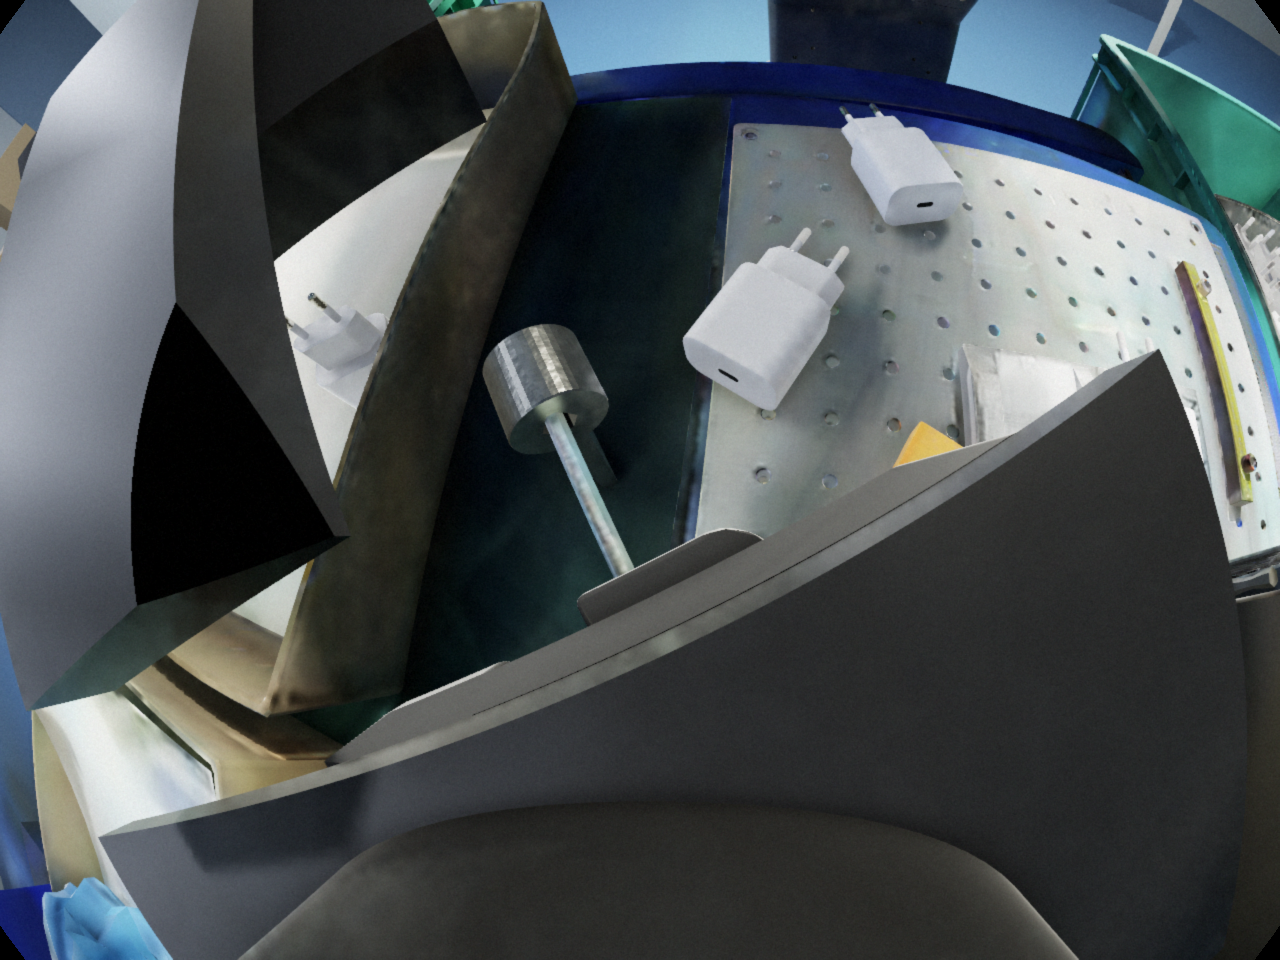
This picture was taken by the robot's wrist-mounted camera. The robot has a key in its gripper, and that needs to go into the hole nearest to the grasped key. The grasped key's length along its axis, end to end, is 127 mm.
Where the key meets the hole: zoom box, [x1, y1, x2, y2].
[470, 330, 640, 500]
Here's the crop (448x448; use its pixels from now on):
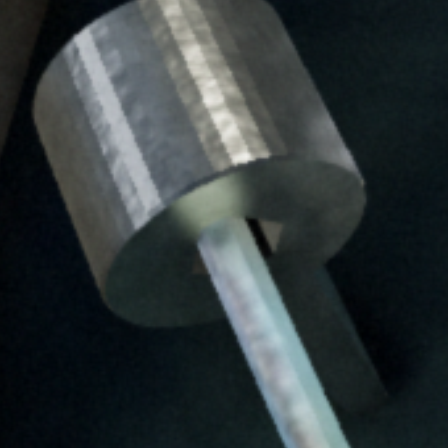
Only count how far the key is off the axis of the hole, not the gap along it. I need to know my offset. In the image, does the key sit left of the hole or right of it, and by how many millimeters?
Left of it, 1 mm
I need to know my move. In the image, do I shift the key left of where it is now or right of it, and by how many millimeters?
Right of it, 1 mm
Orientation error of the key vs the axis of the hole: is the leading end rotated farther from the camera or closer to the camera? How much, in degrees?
closer, 2°
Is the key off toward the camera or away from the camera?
toward the camera
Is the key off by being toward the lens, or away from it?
Toward the lens, 7 mm.
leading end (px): [220, 231]
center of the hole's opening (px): [237, 248]
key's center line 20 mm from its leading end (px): [294, 398]
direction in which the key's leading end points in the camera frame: [-0.42, -0.86, 0.30]
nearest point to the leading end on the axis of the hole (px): [241, 257]
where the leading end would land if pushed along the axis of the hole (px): [216, 221]
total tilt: 2°
